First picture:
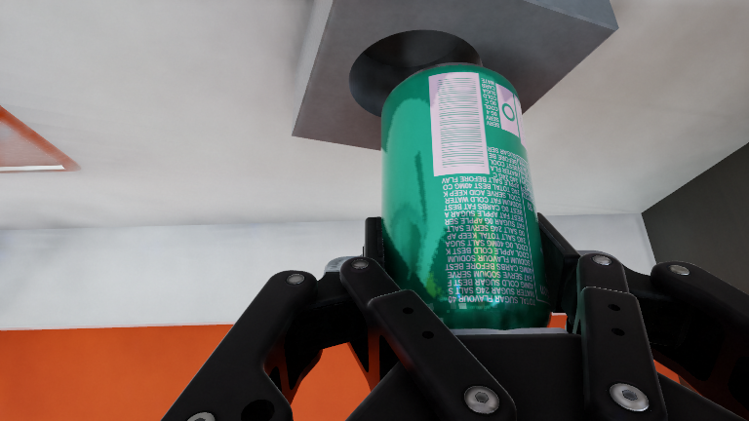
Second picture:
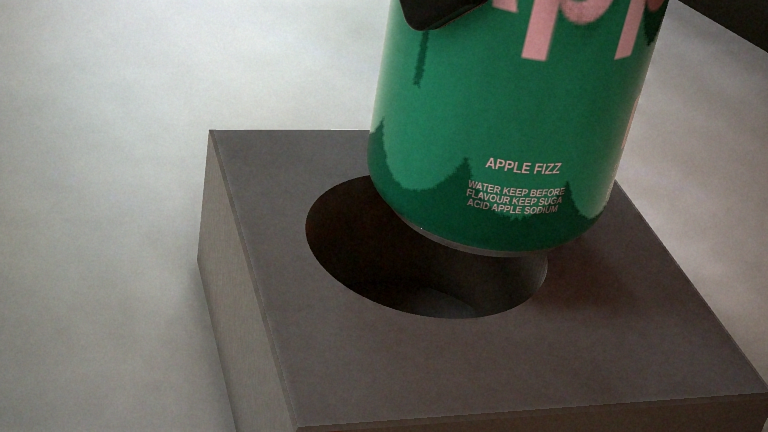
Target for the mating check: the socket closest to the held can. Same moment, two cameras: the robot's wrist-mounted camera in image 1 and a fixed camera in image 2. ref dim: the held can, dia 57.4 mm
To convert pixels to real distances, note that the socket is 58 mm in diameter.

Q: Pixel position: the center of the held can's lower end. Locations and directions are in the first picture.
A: (447, 100)
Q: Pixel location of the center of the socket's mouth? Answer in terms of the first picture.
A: (414, 82)
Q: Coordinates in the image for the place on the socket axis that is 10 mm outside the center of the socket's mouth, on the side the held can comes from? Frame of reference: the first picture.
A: (416, 100)
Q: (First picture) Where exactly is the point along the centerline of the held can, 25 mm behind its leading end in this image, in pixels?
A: (451, 150)
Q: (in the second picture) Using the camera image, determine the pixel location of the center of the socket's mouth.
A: (427, 240)
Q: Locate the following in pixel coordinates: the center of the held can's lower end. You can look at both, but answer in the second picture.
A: (481, 197)
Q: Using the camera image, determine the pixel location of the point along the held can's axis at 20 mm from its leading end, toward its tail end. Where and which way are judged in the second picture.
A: (497, 125)
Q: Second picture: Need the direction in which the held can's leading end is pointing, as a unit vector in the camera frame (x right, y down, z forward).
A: [-0.14, 0.80, 0.58]
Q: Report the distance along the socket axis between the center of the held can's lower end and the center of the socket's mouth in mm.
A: 9.4 mm
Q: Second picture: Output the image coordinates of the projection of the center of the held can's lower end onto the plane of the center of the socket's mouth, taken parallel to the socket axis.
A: (473, 229)
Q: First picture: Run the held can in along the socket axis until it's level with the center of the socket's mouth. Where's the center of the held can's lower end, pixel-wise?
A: (445, 82)
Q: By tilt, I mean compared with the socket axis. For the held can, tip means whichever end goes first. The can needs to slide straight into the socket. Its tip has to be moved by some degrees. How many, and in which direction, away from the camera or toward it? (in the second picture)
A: 2 degrees, toward the camera.
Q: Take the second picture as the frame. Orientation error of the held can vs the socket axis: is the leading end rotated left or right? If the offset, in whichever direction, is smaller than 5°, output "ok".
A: ok
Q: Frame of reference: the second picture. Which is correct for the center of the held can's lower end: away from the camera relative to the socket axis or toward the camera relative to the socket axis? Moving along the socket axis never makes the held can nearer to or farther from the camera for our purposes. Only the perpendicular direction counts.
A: Away
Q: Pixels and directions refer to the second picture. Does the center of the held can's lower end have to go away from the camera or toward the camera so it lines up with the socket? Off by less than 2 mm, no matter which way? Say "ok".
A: Toward
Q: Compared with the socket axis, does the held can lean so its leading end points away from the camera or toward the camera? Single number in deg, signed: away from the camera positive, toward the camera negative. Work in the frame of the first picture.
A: 0
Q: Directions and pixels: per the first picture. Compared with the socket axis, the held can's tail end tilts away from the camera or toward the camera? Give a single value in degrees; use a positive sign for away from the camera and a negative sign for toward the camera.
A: 0
